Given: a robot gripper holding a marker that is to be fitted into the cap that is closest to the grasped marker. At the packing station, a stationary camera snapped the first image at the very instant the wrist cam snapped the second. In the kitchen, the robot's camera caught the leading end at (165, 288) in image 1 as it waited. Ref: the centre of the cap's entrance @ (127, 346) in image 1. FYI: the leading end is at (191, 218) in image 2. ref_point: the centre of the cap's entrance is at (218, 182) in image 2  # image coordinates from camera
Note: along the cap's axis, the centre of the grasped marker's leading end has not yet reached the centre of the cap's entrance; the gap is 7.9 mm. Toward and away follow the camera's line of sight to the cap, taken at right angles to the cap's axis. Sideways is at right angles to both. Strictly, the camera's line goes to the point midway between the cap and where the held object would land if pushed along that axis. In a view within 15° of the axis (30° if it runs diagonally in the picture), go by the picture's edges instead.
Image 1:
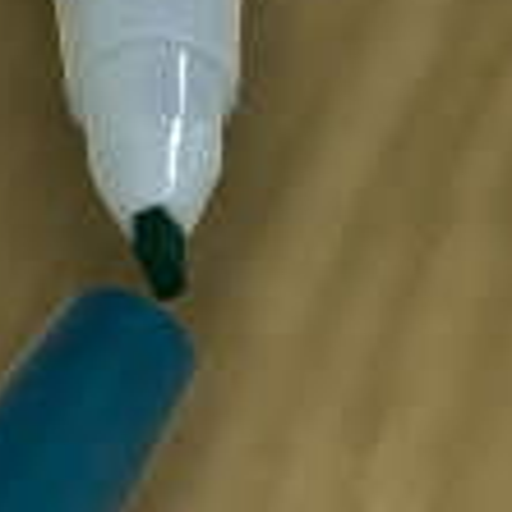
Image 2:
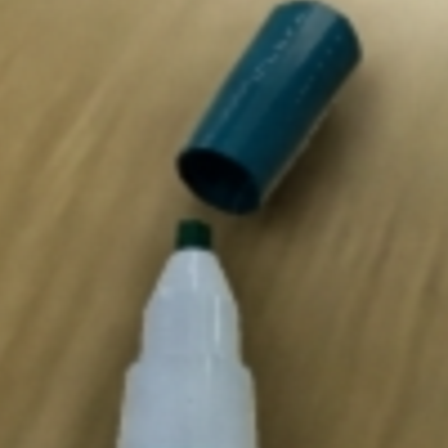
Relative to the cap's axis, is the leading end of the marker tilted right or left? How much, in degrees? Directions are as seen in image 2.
25 degrees left
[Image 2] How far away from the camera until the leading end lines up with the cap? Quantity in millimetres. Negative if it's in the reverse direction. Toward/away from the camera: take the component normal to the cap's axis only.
1
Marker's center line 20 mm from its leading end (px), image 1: (159, 135)
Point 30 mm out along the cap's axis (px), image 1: (261, 145)
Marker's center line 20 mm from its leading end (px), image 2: (186, 347)
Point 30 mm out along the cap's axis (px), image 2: (112, 347)
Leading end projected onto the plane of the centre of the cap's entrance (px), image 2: (217, 179)
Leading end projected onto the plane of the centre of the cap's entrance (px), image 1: (129, 342)
